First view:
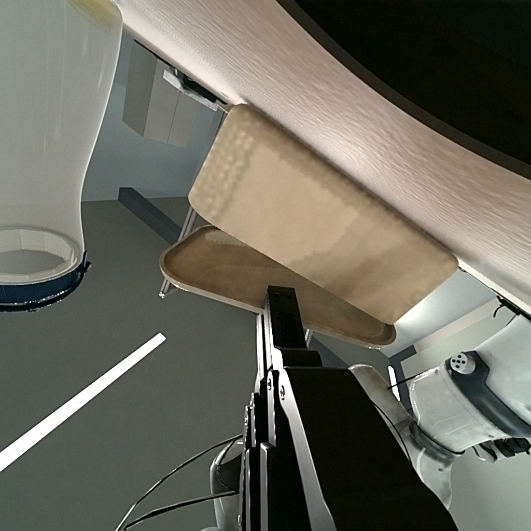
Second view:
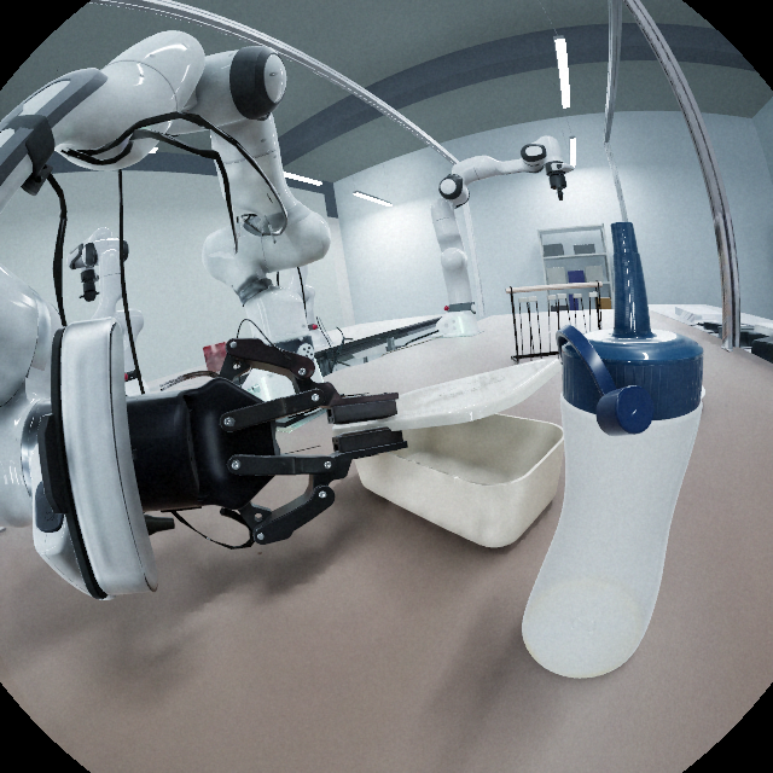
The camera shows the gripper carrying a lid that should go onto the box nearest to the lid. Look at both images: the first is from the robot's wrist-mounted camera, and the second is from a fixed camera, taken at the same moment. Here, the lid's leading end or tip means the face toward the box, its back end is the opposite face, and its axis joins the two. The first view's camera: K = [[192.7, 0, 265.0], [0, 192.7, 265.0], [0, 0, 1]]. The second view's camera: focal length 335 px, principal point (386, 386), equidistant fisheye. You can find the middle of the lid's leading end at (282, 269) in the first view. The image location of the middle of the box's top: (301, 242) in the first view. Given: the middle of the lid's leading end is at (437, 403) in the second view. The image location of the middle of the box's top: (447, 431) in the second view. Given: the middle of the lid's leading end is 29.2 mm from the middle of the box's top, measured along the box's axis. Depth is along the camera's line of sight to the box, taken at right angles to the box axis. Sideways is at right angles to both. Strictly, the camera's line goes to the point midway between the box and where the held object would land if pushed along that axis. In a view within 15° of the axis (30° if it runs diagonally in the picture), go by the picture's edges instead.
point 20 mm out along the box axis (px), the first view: (289, 258)
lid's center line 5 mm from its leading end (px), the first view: (281, 273)
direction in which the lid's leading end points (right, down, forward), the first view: [0.28, -0.82, -0.50]
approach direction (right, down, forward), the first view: [0.51, -0.70, -0.50]
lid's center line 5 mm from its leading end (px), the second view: (435, 397)
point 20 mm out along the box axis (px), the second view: (444, 410)
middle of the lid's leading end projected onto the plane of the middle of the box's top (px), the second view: (440, 435)
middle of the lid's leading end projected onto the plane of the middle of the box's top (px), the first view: (301, 247)
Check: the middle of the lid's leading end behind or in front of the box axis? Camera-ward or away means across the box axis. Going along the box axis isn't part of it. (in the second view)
in front
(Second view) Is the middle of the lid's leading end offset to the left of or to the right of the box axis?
left
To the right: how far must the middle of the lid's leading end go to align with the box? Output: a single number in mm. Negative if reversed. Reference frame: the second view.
+6
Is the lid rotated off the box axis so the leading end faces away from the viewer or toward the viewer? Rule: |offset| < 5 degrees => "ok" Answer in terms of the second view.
toward
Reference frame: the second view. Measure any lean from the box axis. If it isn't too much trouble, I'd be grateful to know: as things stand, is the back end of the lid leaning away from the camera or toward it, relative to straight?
Away
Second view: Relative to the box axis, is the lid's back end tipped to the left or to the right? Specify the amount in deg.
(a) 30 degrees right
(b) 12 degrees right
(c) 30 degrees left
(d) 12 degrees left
d
